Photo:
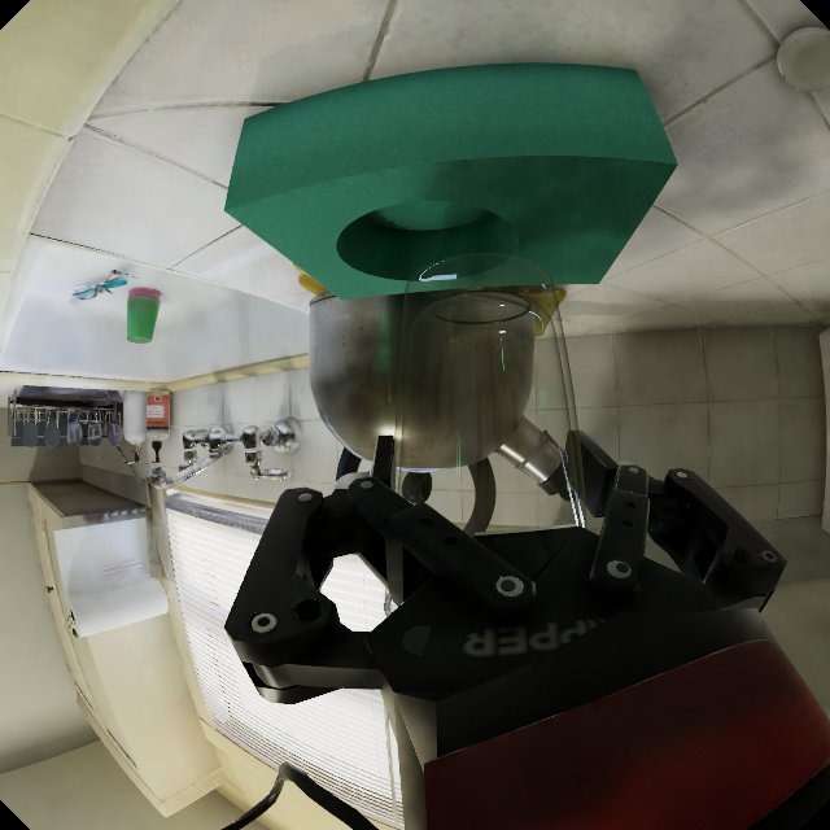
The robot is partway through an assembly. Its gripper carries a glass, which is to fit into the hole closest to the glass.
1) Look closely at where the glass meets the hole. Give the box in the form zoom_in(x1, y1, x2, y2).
zoom_in(170, 90, 670, 590)
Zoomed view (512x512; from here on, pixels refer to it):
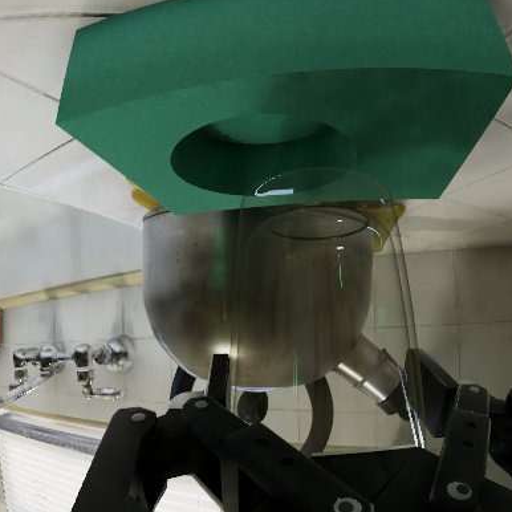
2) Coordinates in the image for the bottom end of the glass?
(315, 197)
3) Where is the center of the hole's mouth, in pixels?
(263, 163)
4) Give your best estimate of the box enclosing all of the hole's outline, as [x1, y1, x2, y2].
[170, 114, 356, 196]
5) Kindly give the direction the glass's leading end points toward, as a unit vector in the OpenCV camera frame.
[-0.02, -1.00, 0.06]
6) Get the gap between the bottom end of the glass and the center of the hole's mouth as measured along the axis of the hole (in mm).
7.9 mm
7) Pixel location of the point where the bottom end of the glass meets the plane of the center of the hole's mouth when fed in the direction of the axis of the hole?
(314, 180)
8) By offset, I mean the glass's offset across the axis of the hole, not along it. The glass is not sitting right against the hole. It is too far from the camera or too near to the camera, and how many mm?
Too far from the camera, by 19.2 mm.
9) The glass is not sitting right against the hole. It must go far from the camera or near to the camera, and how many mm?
Near to the camera, by 19.2 mm.
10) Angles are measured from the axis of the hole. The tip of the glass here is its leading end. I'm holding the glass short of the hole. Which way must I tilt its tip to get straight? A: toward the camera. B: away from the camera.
A
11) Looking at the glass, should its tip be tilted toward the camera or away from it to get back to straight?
toward
